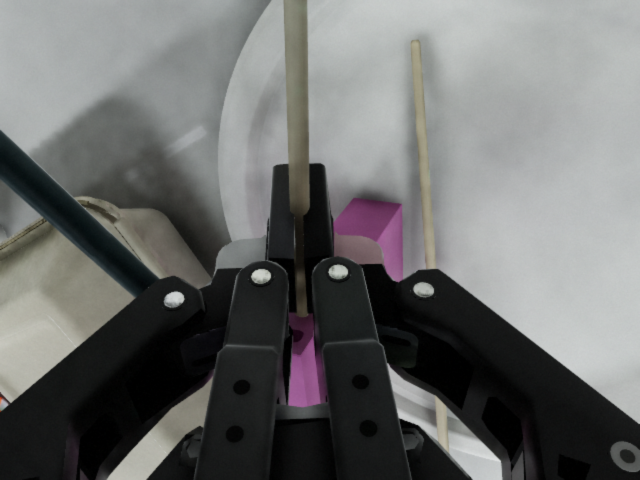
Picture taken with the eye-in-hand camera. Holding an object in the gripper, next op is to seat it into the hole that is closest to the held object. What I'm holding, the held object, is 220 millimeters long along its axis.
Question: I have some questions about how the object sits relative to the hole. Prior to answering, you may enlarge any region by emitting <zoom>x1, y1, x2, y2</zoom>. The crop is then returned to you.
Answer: <zoom>230, 220, 370, 360</zoom>
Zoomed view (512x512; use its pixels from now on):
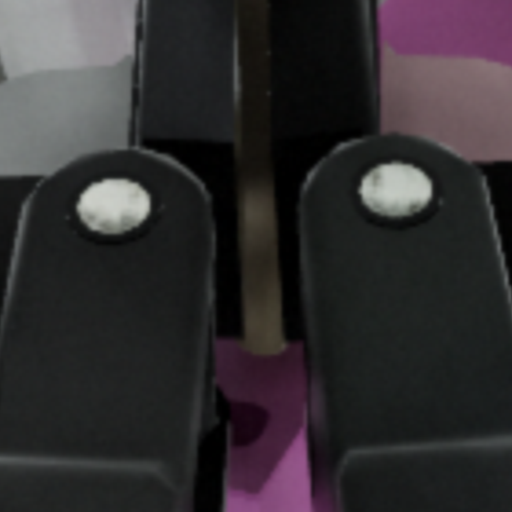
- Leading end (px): (263, 336)
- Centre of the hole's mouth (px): (233, 423)
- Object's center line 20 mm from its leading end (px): (259, 168)
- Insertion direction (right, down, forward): [0.08, 0.85, 0.52]
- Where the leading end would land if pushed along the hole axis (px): (264, 347)
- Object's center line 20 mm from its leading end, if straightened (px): (237, 134)

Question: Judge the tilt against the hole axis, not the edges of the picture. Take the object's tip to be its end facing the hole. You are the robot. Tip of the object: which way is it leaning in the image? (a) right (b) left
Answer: b

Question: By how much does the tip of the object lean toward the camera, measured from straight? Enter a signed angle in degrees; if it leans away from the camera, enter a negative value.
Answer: -13°

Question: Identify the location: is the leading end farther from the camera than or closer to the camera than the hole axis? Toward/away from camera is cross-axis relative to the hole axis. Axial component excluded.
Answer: Farther

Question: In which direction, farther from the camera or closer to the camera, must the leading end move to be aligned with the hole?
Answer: Closer
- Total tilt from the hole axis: 13 degrees
